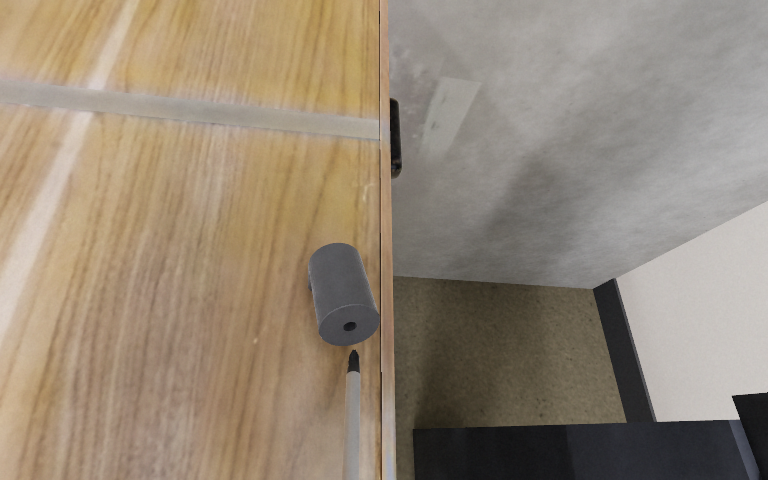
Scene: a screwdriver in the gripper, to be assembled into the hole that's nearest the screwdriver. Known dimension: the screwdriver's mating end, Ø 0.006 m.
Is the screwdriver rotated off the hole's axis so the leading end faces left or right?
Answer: right
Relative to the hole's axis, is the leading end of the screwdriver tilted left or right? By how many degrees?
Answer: 11.4 degrees right
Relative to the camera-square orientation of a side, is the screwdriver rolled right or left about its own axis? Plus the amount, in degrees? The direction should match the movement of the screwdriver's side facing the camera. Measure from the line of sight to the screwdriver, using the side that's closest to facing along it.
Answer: Hard to tell from this view: probably between 2.0 degrees right and 32.0 degrees right. I'd look again from closer, or from another side.
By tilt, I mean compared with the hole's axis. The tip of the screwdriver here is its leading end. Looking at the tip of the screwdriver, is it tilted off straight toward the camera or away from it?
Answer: Away
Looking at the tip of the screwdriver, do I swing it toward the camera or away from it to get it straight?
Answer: Toward
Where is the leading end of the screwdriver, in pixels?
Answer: (354, 350)
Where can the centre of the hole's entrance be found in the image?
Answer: (350, 326)
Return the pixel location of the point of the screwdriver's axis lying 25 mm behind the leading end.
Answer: (352, 398)
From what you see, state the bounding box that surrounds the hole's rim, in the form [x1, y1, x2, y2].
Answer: [343, 321, 356, 331]
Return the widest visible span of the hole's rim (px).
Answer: 14
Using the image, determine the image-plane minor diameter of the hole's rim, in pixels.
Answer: 9
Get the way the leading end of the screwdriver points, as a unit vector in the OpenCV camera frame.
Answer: [-0.04, -0.55, 0.83]
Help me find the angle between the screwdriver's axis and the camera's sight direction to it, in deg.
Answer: 48.9
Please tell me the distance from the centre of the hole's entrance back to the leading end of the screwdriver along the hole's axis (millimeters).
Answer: 11.9
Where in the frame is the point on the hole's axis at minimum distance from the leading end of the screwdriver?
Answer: (354, 346)
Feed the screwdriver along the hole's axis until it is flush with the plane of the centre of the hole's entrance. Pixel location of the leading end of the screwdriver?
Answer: (349, 330)
